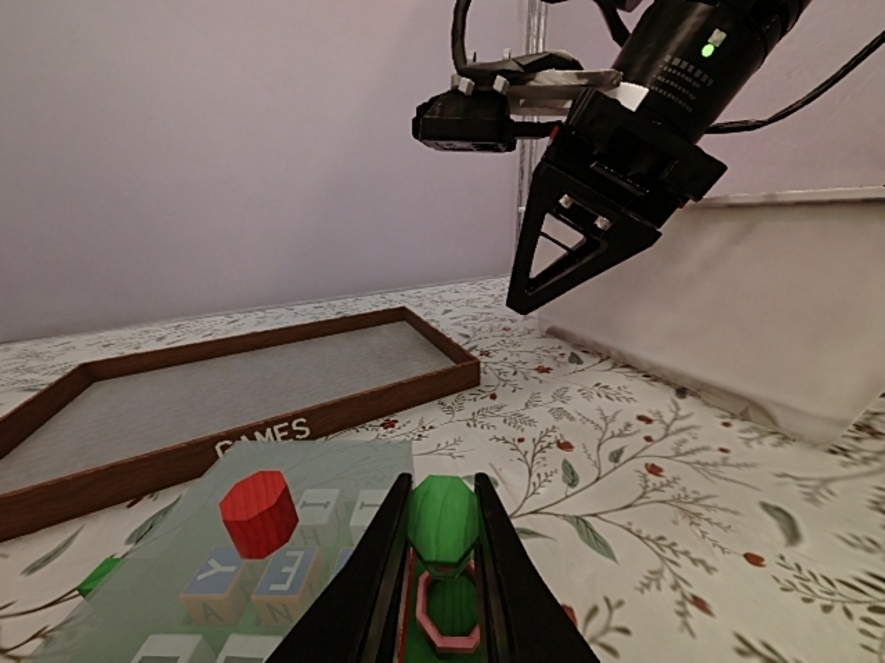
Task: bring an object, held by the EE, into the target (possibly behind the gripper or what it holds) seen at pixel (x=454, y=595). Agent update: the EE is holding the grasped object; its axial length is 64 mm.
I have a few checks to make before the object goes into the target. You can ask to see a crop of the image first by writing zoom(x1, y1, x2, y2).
zoom(250, 253, 660, 663)
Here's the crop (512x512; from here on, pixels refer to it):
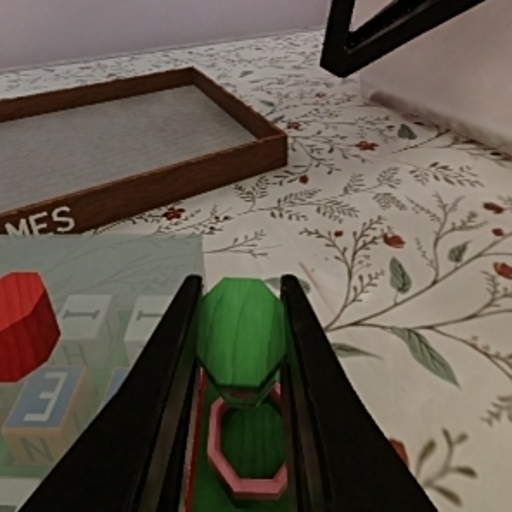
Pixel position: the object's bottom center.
[243, 367]
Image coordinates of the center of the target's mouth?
[255, 428]
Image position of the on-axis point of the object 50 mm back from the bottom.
[241, 339]
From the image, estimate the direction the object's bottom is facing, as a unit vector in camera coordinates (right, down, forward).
[0.02, 0.69, 0.73]
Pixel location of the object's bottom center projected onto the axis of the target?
[254, 403]
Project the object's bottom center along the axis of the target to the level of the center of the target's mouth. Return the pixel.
[244, 392]
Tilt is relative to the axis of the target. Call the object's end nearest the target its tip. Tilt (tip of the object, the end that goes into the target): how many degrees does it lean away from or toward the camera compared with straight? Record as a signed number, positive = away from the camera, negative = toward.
25°
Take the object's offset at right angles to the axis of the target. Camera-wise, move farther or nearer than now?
Nearer
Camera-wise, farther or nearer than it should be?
Farther
